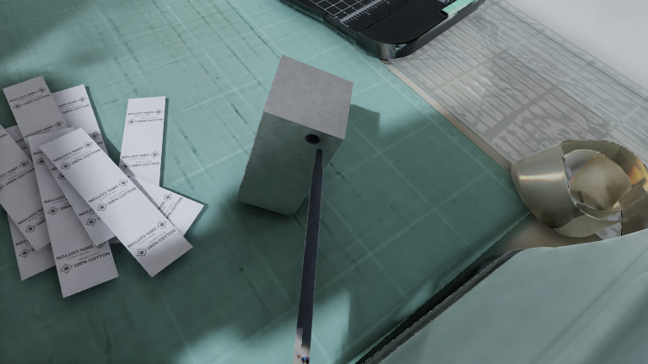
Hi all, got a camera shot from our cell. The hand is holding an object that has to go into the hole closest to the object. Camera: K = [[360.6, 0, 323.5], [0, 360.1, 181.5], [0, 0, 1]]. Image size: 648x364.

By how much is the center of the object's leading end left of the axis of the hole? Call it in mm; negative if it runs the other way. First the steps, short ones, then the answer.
Leading end at [319, 150], hole at [312, 139]
Gap along the axis ≈ 2.6 mm
Pushed straight in, it lands at [320, 145]
Its miss has a component of 9.2 px right
Scale that way ≈ 2.46 px/mm
Offset = 9.2 / 2.46 = 3.7 mm
Answer: -3.7
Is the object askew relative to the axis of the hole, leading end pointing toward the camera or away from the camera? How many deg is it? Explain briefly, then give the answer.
Leading end at [319, 150]
50 mm back along its center line: [309, 271]
If it were straight, that would be at [295, 268]
The difference has a component of 0.8 px away from the camera
At about 0.97 px/mm, that's 0.8 / 0.97 = 0.8 mm
Its back end leans asin(0.8 / 50) = 1° that way, so its leading end points toward the camera
Answer: 1° toward
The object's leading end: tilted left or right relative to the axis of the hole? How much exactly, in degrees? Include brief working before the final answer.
Leading end at [319, 150]
50 mm back along its center line: [309, 271]
If it were straight, that would be at [295, 268]
The difference has a component of 14.2 px right
At about 3.0 px/mm, that's 14.2 / 3.0 = 4.7 mm
Its back end leans asin(4.7 / 50) = 5° that way, so its leading end points left
Answer: 5° left
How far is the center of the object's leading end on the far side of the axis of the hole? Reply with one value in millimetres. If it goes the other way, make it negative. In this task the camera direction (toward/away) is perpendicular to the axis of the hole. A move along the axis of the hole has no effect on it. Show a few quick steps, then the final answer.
Leading end at [319, 150], hole at [312, 139]
Gap along the axis ≈ 2.6 mm
Pushed straight in, it lands at [320, 145]
Its miss has a component of 5.0 px away from the camera
Scale that way ≈ 1.53 px/mm
Offset = 5.0 / 1.53 = 3.3 mm
Answer: 3.3
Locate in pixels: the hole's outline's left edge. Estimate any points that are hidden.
[305, 137]
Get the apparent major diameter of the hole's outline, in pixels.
15
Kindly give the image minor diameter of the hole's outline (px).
9
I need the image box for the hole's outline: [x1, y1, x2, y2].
[305, 134, 319, 143]
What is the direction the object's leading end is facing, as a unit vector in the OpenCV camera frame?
[0.06, -0.85, 0.52]
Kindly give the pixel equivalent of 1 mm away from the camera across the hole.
1.6
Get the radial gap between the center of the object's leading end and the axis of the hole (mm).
4.9
